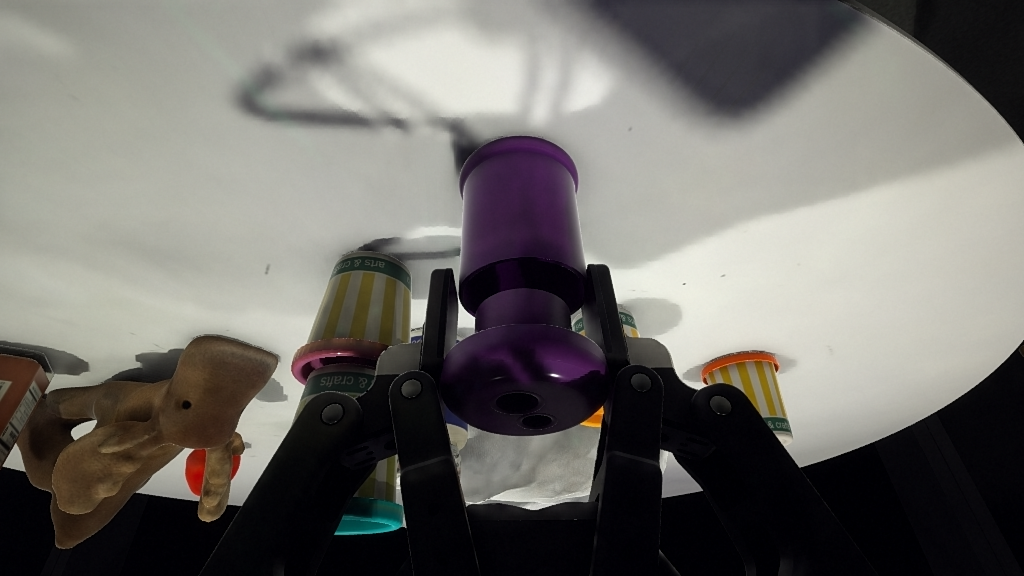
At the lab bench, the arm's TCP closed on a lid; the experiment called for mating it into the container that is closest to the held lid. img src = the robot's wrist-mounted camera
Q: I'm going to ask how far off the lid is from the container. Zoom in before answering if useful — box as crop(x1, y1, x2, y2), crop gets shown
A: crop(380, 140, 670, 430)
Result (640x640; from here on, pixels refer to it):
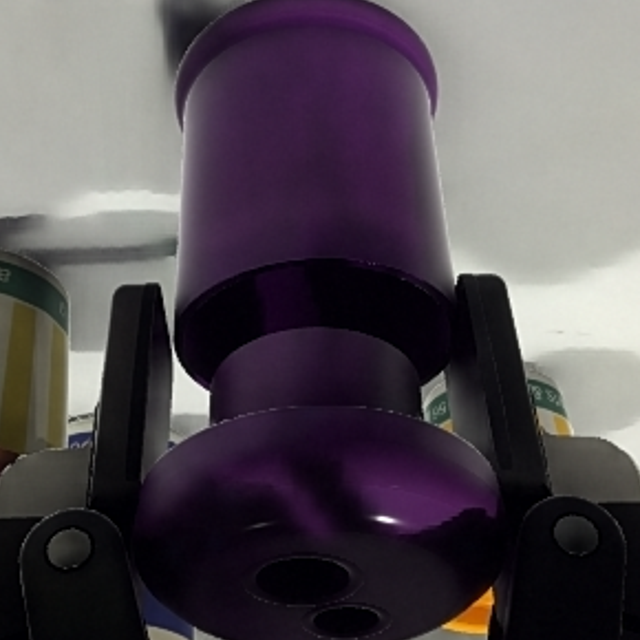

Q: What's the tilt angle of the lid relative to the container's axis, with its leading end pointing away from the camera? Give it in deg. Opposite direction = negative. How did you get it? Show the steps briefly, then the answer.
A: If it were straight, the lid would be seen about 60° from end-on
It's seen about 54° from end-on
Its rear end leans 60 - 54 = 6° nearer to the camera, so its leading end points further from the camera
=> 6

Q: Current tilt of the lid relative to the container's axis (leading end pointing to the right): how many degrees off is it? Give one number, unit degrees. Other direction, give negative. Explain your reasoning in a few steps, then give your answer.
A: Leading end at (315, 393)
30 mm back along its center line: (321, 598)
If it were straight, that would be at (324, 607)
The difference has a component of 1.9 px to the left
At about 8.3 px/mm, that's 1.9 / 8.3 = 0.2 mm
Its rear end leans asin(0.2 / 30) = 0° that way
=> 0

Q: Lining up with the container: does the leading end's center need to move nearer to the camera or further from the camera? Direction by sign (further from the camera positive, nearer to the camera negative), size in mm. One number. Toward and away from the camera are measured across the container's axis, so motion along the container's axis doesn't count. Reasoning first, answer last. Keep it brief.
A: Leading end at (315, 393), container at (317, 346)
Gap along the axis ≈ 11.0 mm
Pushed straight in, it lands at (312, 328)
Its miss has a component of 18.4 px nearer to the camera
Scale that way ≈ 3.73 px/mm
Offset = 18.4 / 3.73 = 4.9 mm
=> 4.9
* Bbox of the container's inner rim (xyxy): [185, 267, 449, 409]
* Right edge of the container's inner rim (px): (450, 340)
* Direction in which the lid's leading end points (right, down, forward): [-0.01, -0.77, 0.64]
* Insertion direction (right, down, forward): [-0.02, -0.83, 0.56]
